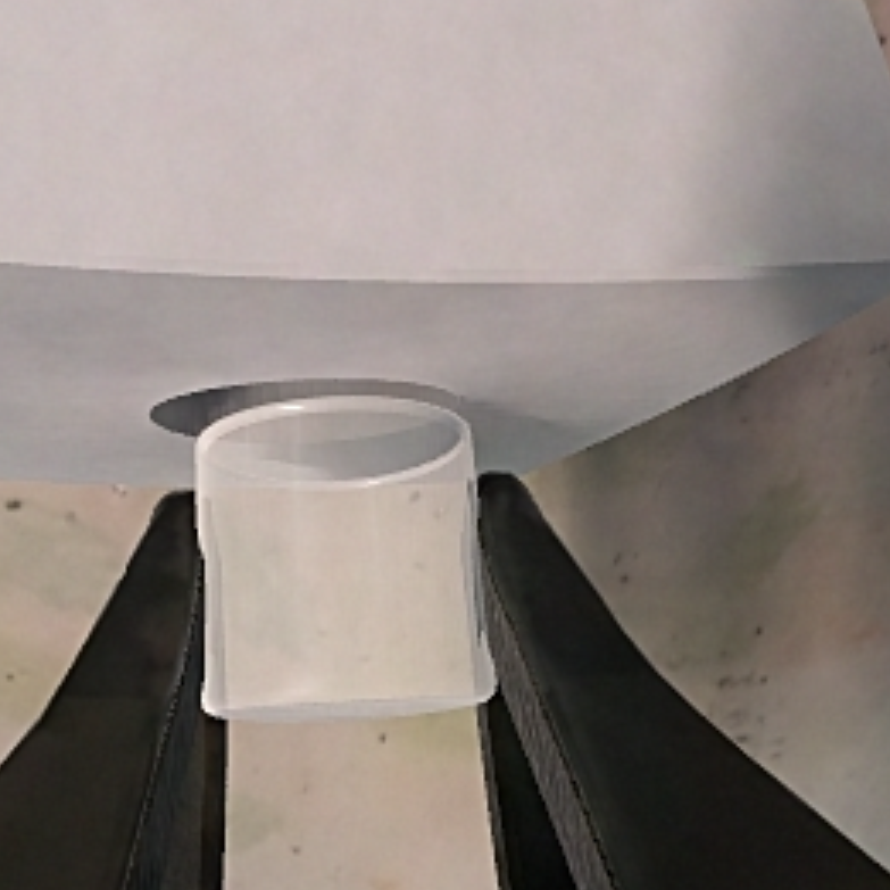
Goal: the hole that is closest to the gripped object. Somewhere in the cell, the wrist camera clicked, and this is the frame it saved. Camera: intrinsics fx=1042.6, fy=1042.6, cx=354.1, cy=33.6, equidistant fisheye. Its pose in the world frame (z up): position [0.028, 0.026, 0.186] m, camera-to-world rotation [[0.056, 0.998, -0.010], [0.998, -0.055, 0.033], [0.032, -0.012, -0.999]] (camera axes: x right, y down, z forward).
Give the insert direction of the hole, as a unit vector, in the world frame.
[-0.85, 0.00, -0.53]
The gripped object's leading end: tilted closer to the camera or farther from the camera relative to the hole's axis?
farther
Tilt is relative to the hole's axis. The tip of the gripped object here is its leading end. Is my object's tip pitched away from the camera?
Yes.
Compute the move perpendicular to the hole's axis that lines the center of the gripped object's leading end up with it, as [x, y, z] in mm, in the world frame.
[-1.3, -2.5, 2.2]
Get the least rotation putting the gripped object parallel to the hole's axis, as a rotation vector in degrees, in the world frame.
[0, 9, 0]
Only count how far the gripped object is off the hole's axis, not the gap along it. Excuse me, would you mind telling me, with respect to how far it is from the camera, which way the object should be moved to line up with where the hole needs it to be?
Nearer the camera
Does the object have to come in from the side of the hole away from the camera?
Yes
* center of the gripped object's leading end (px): [333, 444]
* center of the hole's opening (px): [304, 415]
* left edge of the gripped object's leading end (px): [197, 448]
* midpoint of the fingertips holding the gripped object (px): [338, 525]
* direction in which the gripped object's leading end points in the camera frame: [-0.06, -0.75, 0.66]
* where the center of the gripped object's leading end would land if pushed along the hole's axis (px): [332, 419]
